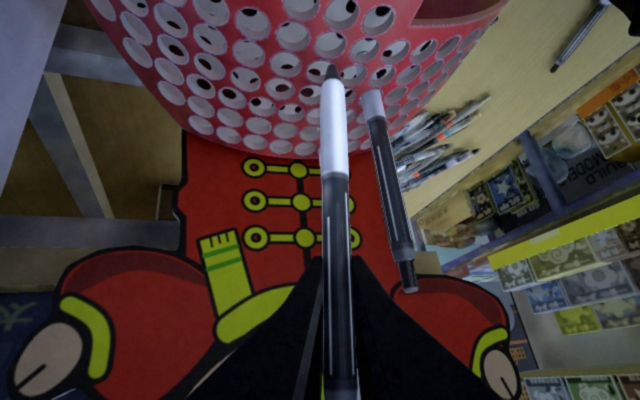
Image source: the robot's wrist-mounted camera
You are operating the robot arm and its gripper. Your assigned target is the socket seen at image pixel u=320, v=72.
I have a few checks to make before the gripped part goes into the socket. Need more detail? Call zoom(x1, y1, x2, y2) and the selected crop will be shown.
zoom(270, 10, 400, 140)
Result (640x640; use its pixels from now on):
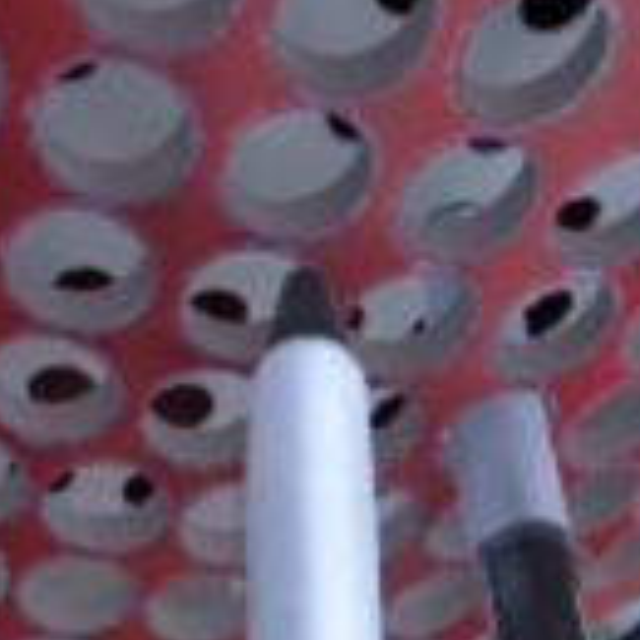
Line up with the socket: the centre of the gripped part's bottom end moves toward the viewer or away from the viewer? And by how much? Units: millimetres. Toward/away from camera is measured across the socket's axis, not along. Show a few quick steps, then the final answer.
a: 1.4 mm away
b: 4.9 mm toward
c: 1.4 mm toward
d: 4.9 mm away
Leading end at [304, 275], socket at [248, 306]
Gap along the axis ≈ 2.9 mm
Pushed straight in, it lands at [300, 253]
Its miss has a component of 41.7 px toward the viewer
Scale that way ≈ 8.51 px/mm
Offset = 41.7 / 8.51 = 4.9 mm
Answer: d
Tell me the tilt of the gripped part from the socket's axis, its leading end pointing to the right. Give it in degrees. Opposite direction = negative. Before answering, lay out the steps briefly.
Leading end at [304, 275]
30 mm back along its center line: [311, 541]
If it were straight, that would be at [350, 532]
The difference has a component of 39.8 px to the left
At about 12.09 px/mm, that's 39.8 / 12.09 = 3.3 mm
Its rear end leans asin(3.3 / 30) = 6° that way, so its leading end points to the right
Answer: 6
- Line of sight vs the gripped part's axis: 43 degrees
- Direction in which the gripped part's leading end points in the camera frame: [0.00, -0.90, 0.43]
